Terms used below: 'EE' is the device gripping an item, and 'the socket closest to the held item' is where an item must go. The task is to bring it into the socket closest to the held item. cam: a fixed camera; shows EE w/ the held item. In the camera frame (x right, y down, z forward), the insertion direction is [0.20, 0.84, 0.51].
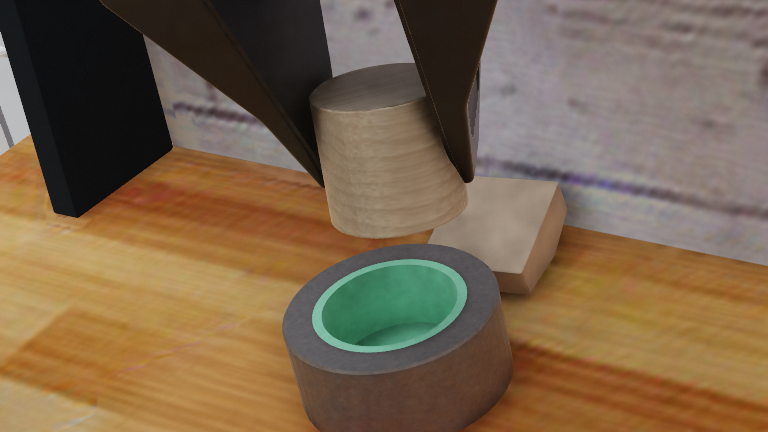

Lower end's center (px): (399, 210)
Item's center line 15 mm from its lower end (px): (389, 146)
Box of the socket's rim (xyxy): [321, 264, 457, 346]
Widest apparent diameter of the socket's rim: 138 px
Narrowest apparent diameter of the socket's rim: 77 px
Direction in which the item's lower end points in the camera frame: [0.15, 0.91, 0.38]
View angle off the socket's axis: 56.4 deg
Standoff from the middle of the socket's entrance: 31 mm
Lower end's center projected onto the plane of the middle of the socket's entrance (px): (425, 322)
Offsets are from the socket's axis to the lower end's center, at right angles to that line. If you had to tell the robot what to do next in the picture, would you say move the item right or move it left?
I'd say move it left.
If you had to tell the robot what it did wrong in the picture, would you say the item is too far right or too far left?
I'd say it's too far right.
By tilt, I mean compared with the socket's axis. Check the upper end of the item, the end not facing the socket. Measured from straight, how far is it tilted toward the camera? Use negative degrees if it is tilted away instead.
-8.2°
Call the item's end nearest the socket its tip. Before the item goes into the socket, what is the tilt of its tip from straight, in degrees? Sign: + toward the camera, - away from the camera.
+8.2°
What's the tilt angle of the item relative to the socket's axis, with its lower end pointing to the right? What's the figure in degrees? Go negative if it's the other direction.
-3.5
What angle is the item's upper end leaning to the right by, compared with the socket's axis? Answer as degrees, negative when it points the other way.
3.5
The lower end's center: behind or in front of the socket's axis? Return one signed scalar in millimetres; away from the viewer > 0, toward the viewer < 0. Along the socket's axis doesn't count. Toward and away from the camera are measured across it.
-11
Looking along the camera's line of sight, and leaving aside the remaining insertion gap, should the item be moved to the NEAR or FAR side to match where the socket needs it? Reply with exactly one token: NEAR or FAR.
FAR
